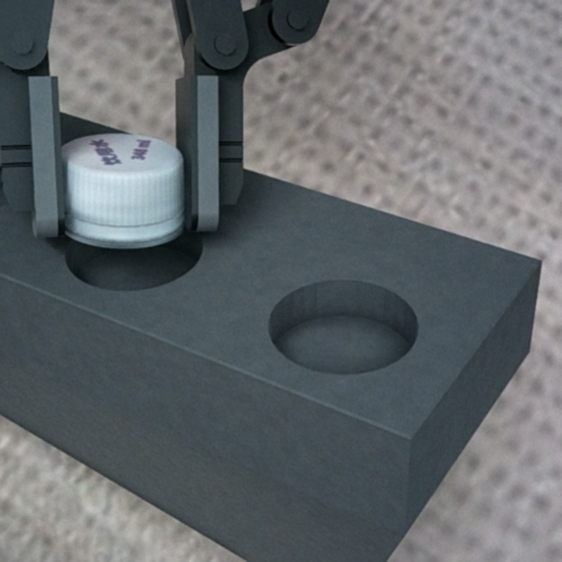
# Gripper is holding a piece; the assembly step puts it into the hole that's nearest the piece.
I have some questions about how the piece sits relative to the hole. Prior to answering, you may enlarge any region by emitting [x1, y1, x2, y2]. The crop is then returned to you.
[10, 90, 290, 370]
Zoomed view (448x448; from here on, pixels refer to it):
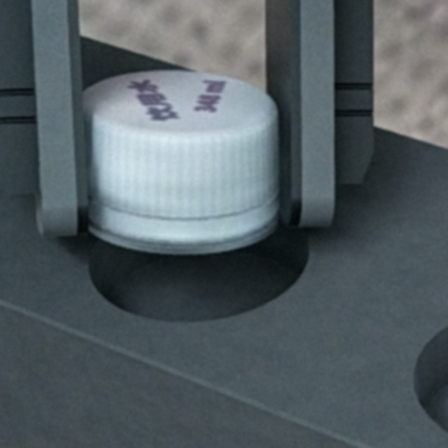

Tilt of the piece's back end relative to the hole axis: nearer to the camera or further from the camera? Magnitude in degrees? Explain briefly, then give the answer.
Leading end at [180, 214]
10 mm back along its center line: [181, 154]
If it were straight, that would be at [173, 159]
The difference has a component of 6.3 px further from the camera
At about 3.46 px/mm, that's 6.3 / 3.46 = 1.8 mm
Its back end leans asin(1.8 / 10) = 10° that way, so its leading end points nearer to the camera
Final answer: 10 deg further

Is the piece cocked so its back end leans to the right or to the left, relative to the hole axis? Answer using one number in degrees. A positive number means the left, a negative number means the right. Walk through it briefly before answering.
Leading end at [180, 214]
10 mm back along its center line: [181, 154]
If it were straight, that would be at [173, 159]
The difference has a component of 8.2 px to the right
At about 6.59 px/mm, that's 8.2 / 6.59 = 1.2 mm
Its back end leans asin(1.2 / 10) = 7° that way, so its leading end points to the left
Final answer: -7

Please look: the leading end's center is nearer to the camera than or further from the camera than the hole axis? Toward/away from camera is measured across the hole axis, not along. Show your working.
Leading end at [180, 214], hole at [199, 255]
Gap along the axis ≈ 7.0 mm
Pushed straight in, it lands at [184, 251]
Its miss has a component of 5.9 px further from the camera
Scale that way ≈ 3.62 px/mm
Offset = 5.9 / 3.62 = 1.6 mm
Final answer: further
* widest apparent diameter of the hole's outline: 221 px
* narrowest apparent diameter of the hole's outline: 125 px
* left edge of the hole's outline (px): [88, 268]
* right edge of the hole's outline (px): [308, 242]
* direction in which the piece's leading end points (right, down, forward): [-0.07, 0.90, 0.42]
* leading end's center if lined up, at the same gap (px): [194, 218]
